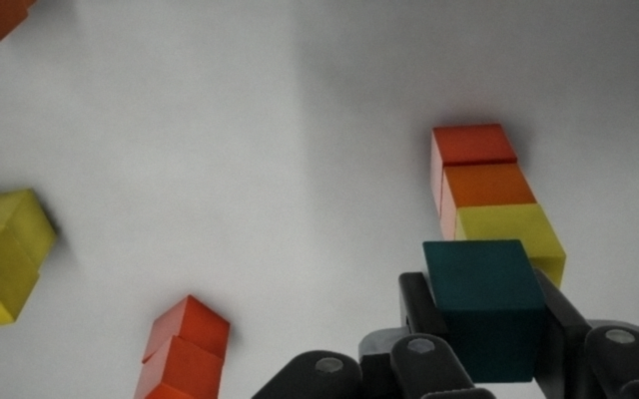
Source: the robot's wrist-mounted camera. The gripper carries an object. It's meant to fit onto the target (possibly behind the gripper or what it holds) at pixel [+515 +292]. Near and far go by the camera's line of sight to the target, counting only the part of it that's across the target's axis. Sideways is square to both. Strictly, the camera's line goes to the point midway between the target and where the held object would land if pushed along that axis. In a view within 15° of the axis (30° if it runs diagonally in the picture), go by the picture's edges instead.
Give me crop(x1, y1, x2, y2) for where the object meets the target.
crop(309, 69, 639, 399)
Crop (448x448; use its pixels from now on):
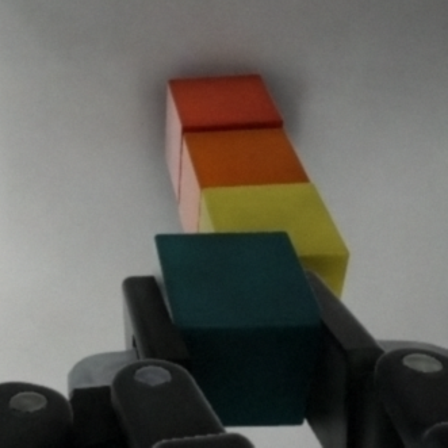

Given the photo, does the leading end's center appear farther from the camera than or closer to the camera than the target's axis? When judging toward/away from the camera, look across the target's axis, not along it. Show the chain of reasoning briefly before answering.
Leading end at (213, 282), target at (280, 302)
Gap along the axis ≈ 6.3 mm
Pushed straight on, it lands at (207, 261)
Its miss has a component of 59.9 px closer to the camera
Scale that way ≈ 3.57 px/mm
Offset = 59.9 / 3.57 = 16.8 mm
Final answer: closer

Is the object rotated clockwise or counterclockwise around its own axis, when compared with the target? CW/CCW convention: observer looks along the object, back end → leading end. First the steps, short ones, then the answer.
Across its leading end, its midline runs from (149, 283) to (278, 280)
Matched to the target, that would run from (149, 285) to (278, 279)
So it's rolled about 2° clockwise
Final answer: clockwise

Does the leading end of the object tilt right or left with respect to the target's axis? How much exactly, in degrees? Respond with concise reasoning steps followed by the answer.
Leading end at (213, 282)
20 mm back along its center line: (235, 356)
If it were straight, that would be at (235, 357)
The difference has a component of 0.8 px right
At about 5.72 px/mm, that's 0.8 / 5.72 = 0.1 mm
Its back end leans asin(0.1 / 20) = 0° that way
Final answer: 0°
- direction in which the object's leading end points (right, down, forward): [-0.01, -0.56, 0.83]
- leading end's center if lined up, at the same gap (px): (288, 324)
